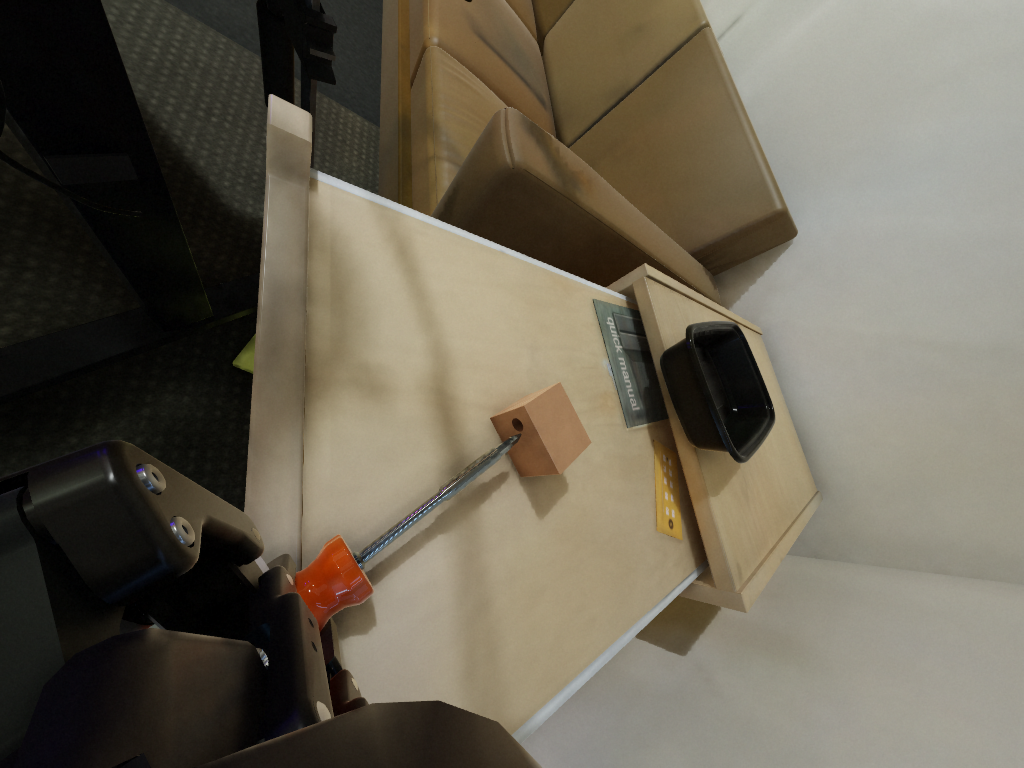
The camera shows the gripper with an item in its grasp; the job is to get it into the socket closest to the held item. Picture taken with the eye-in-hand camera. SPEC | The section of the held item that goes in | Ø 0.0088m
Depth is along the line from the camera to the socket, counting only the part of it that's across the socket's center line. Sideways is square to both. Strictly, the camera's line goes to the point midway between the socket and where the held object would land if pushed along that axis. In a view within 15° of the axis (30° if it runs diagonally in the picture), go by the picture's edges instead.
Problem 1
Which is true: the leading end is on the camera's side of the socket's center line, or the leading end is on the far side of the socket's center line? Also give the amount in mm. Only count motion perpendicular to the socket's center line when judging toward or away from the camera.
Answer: 2.8 mm to the camera's side

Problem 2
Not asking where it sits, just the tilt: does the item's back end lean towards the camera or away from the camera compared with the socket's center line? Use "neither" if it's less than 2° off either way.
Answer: Away

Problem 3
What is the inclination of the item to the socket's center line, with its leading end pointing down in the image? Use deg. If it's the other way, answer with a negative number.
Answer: -1.1
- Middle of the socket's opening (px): [517, 424]
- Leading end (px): [520, 434]
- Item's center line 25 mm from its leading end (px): [492, 456]
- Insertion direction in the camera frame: [0.66, -0.37, 0.66]
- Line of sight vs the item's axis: 58.4°
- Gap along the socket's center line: 4.4 mm
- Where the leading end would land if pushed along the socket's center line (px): [525, 431]
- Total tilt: 5.8°
